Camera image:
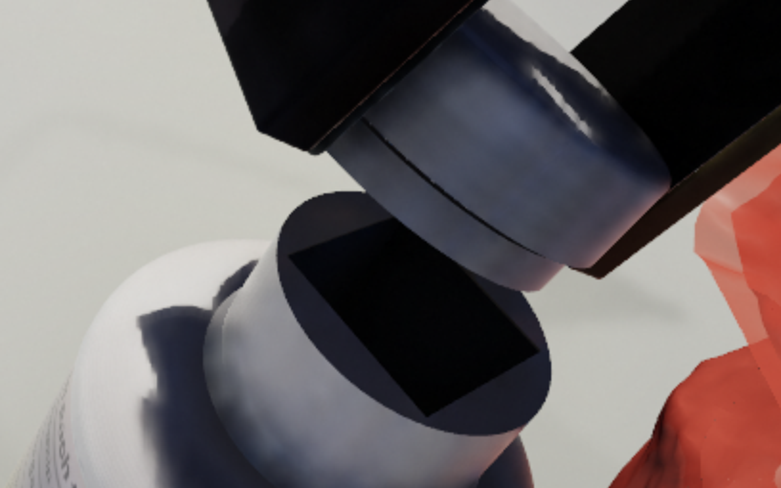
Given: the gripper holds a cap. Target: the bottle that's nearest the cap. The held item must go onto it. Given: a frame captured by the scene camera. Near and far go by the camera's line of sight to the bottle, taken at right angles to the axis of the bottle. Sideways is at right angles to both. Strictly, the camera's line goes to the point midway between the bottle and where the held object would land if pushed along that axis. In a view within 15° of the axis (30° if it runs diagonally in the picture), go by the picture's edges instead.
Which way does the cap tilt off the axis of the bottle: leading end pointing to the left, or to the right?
left

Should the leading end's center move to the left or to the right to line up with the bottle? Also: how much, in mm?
right, 9.3 mm

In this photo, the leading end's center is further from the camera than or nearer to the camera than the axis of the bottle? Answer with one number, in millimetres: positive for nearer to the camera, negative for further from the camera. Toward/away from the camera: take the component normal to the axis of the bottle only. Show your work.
Leading end at (409, 156), bottle at (417, 304)
Gap along the axis ≈ 12.4 mm
Pushed straight on, it lands at (350, 240)
Its miss has a component of 11.6 px further from the camera
Scale that way ≈ 5.73 px/mm
Offset = 11.6 / 5.73 = 2.0 mm
Final answer: -2.0

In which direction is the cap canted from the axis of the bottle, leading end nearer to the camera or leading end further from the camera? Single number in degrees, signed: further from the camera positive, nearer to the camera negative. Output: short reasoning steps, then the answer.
If it were straight, the cap would be seen about 59° from end-on
It's seen about 75° from end-on
Its rear end leans 75 - 59 = 16° further from the camera, so its leading end points nearer to the camera
Final answer: -16
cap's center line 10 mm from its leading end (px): (477, 81)
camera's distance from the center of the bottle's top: 13.2 cm
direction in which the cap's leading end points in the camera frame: [-0.63, 0.72, 0.30]
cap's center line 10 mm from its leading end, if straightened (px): (461, 81)
